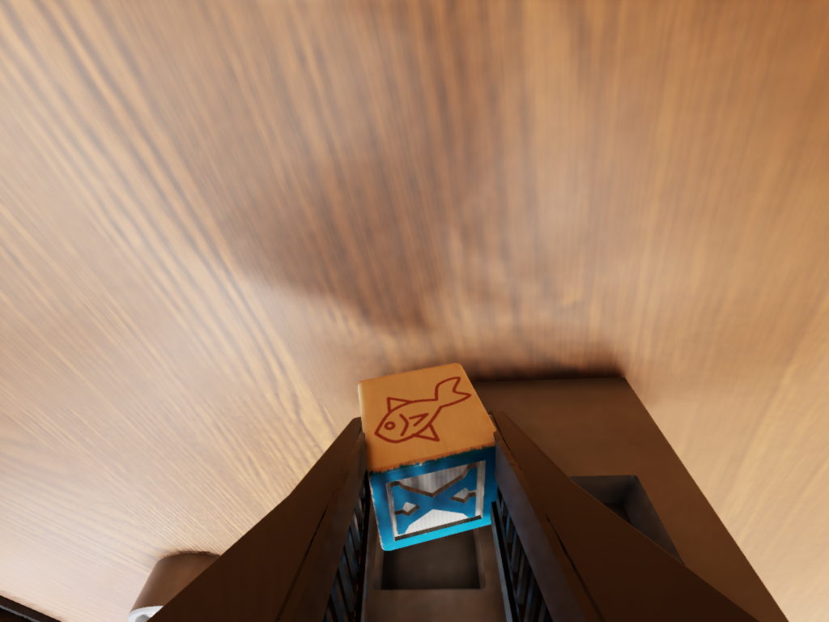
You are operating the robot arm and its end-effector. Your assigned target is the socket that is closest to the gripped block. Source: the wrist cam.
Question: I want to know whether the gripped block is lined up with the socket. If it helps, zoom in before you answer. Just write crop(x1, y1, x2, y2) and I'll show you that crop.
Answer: crop(330, 350, 600, 620)
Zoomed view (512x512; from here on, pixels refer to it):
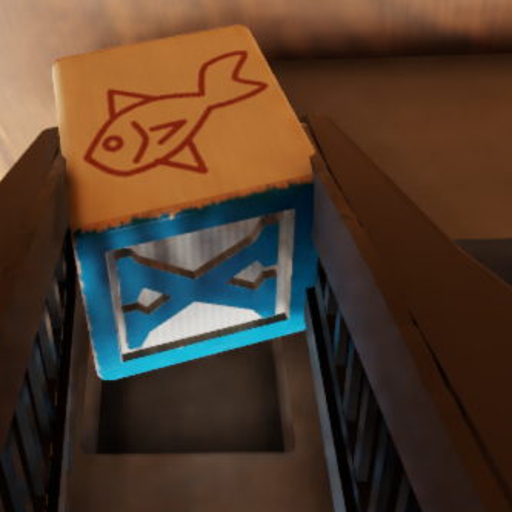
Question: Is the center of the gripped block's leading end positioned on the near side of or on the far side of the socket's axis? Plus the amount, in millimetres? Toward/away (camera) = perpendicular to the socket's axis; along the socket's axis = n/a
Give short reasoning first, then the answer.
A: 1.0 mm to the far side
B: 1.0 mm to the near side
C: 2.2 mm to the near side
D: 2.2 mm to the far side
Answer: Leading end at [184, 255], socket at [185, 337]
Gap along the axis ≈ 20.3 mm
Pushed straight in, it lands at [188, 322]
Its miss has a component of 14.3 px to the far side
Scale that way ≈ 6.4 px/mm
Offset = 14.3 / 6.4 = 2.2 mm
Final answer: D
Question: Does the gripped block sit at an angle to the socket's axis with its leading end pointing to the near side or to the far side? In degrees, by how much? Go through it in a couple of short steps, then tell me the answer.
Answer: Leading end at [184, 255]
20 mm back along its center line: [178, 162]
If it were straight, that would be at [179, 172]
The difference has a component of 10.9 px to the far side
At about 6.39 px/mm, that's 10.9 / 6.39 = 1.7 mm
Its rear end leans asin(1.7 / 20) = 5° that way, so its leading end points to the near side
Final answer: 5 deg to the near side
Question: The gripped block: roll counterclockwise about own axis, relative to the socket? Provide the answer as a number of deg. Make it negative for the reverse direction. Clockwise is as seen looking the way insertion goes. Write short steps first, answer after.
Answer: Across its leading end, its midline runs from [85, 278] to [278, 233]
Matched to the socket, that would run from [85, 257] to [284, 253]
So it's rolled about 13° counterclockwise
Final answer: +13
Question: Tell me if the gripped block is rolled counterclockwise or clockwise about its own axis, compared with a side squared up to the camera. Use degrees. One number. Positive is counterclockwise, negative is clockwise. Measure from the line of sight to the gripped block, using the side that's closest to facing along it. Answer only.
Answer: +11
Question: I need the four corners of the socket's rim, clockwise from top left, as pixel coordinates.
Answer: [98, 247], [269, 243], [296, 452], [79, 454]
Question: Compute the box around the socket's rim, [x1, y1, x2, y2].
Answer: [79, 243, 296, 454]
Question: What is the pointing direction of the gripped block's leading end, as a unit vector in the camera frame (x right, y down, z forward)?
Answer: [0.06, 0.87, 0.49]
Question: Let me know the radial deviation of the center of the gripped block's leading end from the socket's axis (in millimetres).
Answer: 2.4
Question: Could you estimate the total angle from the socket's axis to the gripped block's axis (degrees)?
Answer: 5
